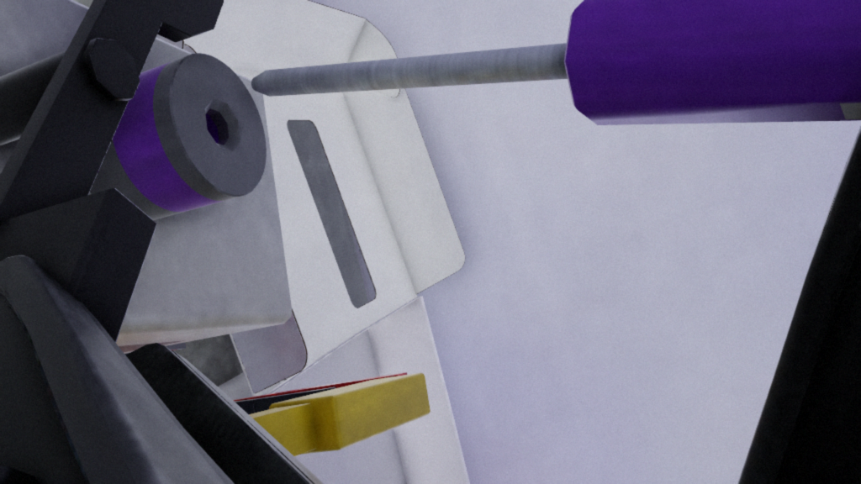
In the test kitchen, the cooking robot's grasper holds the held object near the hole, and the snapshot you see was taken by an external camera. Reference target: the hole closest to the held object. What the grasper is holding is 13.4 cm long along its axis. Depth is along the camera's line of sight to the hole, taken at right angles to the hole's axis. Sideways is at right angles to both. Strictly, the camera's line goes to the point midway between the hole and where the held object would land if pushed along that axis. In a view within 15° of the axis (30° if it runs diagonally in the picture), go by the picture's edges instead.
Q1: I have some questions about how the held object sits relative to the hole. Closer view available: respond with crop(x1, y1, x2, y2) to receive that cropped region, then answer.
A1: crop(170, 0, 420, 250)
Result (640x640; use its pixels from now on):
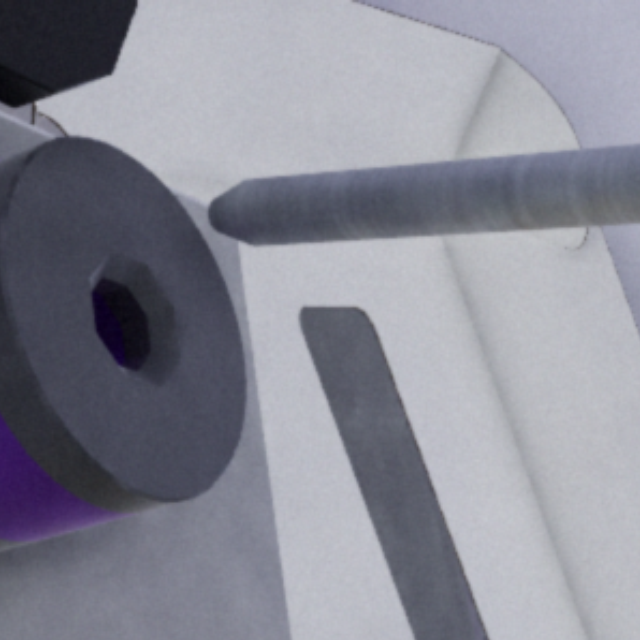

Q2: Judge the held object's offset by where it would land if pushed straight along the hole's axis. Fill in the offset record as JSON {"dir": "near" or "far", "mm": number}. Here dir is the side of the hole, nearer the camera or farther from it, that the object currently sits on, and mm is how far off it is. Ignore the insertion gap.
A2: {"dir": "far", "mm": 7.6}

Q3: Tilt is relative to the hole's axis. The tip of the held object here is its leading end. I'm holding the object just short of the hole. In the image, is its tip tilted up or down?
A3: Up

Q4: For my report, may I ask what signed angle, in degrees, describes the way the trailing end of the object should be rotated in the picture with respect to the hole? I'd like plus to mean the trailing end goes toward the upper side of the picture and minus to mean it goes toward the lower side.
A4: +10°

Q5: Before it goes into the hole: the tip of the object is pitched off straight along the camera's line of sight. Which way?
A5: Away from the lens

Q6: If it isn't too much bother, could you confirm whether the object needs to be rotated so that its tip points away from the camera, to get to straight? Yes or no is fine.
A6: No

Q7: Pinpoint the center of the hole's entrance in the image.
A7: (136, 319)

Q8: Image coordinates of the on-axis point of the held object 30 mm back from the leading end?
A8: (516, 193)

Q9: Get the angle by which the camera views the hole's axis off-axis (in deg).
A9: 56 degrees

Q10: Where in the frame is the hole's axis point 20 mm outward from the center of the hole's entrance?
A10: (363, 247)

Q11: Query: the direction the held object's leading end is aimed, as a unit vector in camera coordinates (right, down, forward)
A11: [-0.81, -0.08, 0.58]

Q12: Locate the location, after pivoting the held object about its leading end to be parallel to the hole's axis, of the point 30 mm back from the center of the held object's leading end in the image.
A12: (567, 98)

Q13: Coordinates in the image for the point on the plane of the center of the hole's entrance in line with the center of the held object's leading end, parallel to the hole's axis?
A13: (163, 234)

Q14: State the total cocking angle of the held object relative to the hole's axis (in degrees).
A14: 21 degrees
